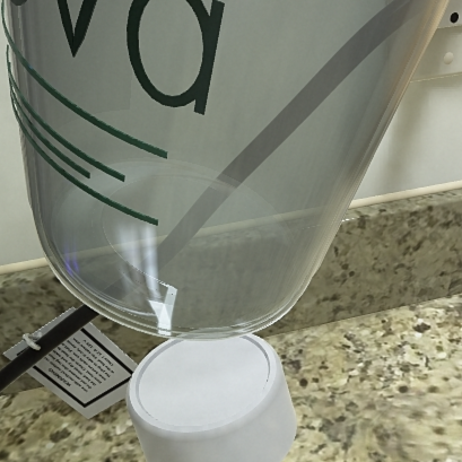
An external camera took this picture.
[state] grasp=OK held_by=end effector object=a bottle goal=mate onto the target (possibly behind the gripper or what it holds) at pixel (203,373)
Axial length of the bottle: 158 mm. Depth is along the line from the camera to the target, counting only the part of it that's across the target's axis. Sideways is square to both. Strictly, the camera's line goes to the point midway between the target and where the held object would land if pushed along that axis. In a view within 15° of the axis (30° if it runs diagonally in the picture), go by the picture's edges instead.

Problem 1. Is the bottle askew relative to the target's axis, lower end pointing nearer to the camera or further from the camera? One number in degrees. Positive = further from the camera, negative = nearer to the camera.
16.7
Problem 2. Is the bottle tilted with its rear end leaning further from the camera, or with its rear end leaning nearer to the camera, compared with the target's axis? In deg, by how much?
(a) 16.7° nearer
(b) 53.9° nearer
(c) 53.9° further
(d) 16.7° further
a
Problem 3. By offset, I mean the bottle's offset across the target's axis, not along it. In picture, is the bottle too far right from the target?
Yes
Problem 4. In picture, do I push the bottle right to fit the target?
No
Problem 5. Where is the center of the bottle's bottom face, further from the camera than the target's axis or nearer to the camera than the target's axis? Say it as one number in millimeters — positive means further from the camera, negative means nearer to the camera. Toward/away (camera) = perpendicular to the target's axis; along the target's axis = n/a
18.2
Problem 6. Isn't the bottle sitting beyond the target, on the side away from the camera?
Yes
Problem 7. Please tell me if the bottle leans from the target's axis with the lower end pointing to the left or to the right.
Left
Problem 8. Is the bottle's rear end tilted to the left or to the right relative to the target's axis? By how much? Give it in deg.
18.7° right
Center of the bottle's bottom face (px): (183, 242)
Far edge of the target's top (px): (190, 328)
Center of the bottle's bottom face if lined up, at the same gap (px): (178, 294)
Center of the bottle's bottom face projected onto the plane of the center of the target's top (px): (205, 320)
